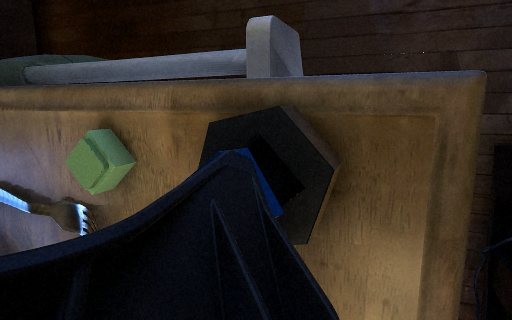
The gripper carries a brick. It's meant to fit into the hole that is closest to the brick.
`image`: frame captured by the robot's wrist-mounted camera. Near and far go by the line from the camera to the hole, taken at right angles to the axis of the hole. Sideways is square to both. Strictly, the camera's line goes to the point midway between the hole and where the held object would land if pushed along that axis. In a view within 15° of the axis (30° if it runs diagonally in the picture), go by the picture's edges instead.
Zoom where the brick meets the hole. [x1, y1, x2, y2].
[170, 110, 360, 300]
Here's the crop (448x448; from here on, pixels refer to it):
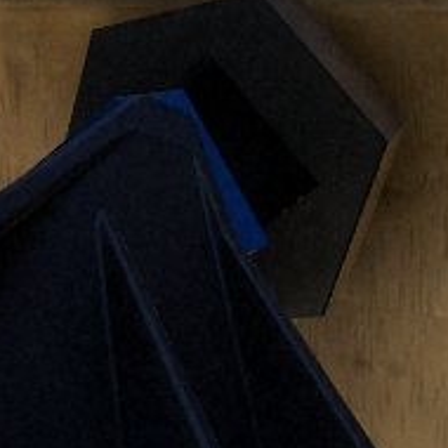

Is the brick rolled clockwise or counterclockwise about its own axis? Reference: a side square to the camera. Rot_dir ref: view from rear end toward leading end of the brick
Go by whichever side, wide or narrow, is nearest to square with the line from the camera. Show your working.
Across its leading end, its midline runs from (129, 131) to (206, 279)
Square to the camera, that would run from (142, 124) to (192, 284)
So it's rolled about 13° counterclockwise
So: Counterclockwise

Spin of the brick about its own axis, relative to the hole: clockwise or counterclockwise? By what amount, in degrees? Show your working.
Across its leading end, its midline runs from (129, 131) to (206, 279)
Matched to the hole, that would run from (123, 137) to (213, 274)
So it's rolled about 7° clockwise
So: Clockwise, 7°

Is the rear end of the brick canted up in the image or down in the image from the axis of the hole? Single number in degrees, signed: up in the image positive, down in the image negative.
+8

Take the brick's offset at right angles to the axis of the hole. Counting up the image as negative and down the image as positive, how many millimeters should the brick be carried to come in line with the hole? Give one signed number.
-2.5 mm

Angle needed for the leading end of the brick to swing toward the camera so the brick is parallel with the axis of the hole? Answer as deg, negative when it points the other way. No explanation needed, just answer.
-8

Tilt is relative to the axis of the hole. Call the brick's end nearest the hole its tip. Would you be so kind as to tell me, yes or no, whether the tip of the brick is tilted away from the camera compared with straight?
No
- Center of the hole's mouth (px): (203, 168)
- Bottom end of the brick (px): (167, 203)
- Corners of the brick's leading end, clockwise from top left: (79, 170), (184, 88), (269, 242), (150, 311)
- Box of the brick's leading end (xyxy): [79, 88, 269, 311]
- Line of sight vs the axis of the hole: 26°
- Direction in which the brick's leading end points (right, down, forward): [0.56, -0.10, 0.82]
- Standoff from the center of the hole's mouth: 21.2 mm
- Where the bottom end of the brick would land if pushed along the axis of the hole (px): (209, 178)
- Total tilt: 11°
